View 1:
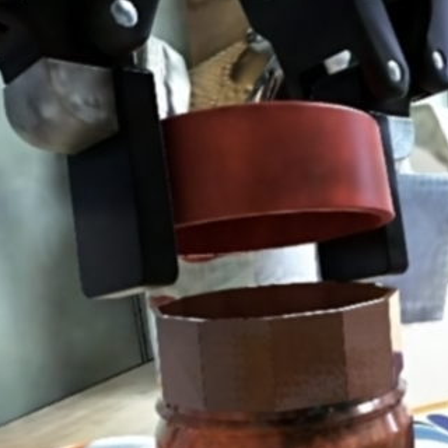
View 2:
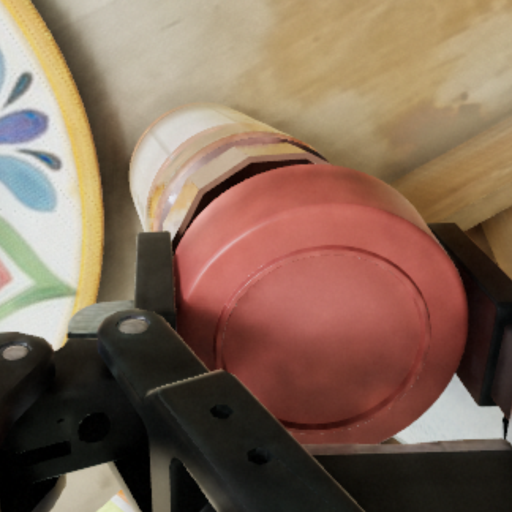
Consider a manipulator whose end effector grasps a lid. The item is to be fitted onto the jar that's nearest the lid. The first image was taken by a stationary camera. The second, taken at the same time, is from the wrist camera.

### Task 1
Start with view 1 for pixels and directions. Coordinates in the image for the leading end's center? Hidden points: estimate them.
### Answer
(255, 236)
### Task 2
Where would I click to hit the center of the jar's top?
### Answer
(274, 297)
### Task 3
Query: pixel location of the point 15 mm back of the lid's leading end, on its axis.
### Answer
(247, 163)
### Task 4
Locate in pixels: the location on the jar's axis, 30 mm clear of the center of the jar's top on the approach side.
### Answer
(261, 147)
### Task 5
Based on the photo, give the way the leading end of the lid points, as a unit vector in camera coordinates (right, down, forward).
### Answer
[0.12, 0.99, -0.09]
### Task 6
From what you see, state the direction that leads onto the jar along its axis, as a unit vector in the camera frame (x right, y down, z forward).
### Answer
[0.08, 0.99, 0.10]
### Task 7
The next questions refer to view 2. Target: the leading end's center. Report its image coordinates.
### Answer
(301, 292)
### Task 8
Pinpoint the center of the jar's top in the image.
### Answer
(280, 261)
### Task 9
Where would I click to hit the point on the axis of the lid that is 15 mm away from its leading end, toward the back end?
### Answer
(317, 329)
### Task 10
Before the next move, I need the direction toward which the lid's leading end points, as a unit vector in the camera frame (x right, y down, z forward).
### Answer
[0.00, -0.39, 0.92]
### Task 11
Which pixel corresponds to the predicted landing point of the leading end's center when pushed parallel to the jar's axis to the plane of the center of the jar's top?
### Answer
(284, 274)
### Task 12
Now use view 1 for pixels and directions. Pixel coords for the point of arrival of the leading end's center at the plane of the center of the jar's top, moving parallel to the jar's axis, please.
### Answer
(260, 297)
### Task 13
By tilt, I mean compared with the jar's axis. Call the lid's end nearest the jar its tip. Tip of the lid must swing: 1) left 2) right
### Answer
1
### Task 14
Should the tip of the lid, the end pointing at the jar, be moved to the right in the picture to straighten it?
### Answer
No
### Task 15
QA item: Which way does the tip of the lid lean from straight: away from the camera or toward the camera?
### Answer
The tip leans 11° toward the camera.
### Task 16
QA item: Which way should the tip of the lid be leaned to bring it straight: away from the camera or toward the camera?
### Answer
The tip should be leaned 11° away from the camera.
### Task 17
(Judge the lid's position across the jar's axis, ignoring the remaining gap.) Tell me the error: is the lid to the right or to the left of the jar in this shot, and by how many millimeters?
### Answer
To the left, 2.8 millimeters
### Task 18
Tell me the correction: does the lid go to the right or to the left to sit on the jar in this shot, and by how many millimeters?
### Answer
To the right, 2.8 millimeters
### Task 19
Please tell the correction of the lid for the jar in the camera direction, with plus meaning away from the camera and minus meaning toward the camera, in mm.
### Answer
-1.7 mm
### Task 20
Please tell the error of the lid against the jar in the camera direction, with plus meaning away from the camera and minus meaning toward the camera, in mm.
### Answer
+1.7 mm
